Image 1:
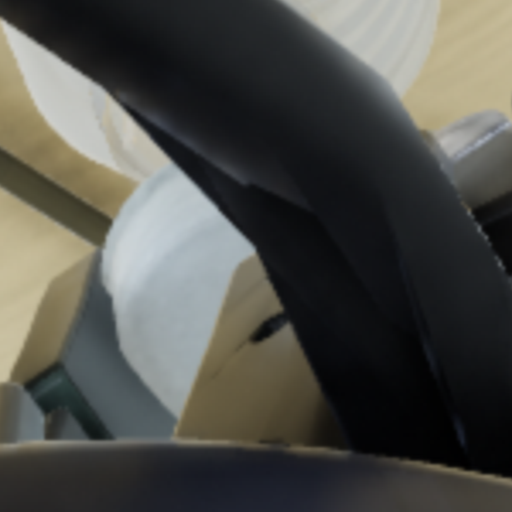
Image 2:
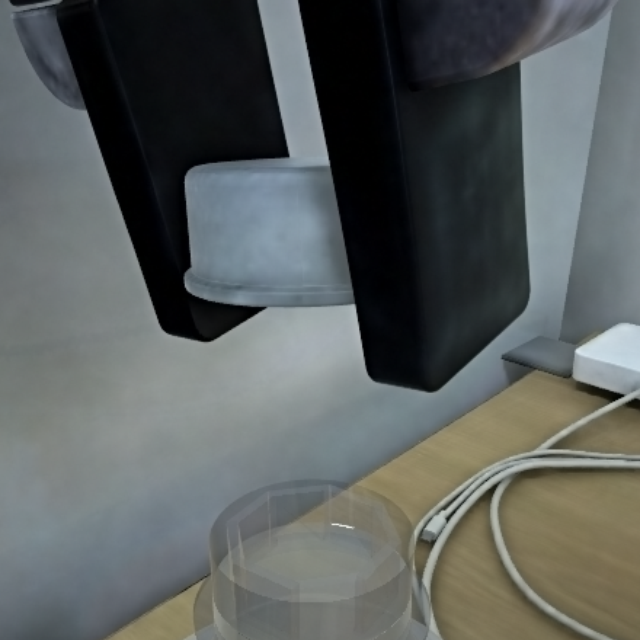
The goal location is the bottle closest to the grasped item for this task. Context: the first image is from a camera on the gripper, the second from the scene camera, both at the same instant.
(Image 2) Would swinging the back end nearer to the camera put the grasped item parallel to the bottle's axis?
Yes
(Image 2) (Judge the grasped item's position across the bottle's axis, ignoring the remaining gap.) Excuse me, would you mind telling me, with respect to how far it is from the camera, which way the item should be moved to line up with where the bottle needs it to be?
Nearer the camera
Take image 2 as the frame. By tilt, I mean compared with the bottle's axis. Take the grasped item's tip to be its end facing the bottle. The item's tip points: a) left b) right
b
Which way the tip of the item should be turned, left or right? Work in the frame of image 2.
It should be turned to the left.
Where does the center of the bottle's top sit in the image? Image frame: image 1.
(210, 123)
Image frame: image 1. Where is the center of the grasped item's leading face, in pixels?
(243, 268)
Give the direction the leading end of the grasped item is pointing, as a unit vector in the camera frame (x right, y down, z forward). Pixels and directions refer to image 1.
[-0.08, -0.43, 0.90]
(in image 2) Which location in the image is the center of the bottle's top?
(312, 531)
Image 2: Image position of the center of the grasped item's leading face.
(319, 278)
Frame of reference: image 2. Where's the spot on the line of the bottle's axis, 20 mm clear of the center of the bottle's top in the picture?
(312, 384)
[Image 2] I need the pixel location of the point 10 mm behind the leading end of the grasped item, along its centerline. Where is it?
(314, 183)
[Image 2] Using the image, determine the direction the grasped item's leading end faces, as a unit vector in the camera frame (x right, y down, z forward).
[0.04, 0.93, 0.36]
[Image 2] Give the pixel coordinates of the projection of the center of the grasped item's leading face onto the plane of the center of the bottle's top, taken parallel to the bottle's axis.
(318, 510)
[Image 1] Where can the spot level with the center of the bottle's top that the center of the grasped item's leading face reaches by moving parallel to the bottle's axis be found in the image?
(245, 139)
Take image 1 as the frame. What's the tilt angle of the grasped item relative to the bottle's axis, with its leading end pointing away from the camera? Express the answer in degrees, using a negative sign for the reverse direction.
+1
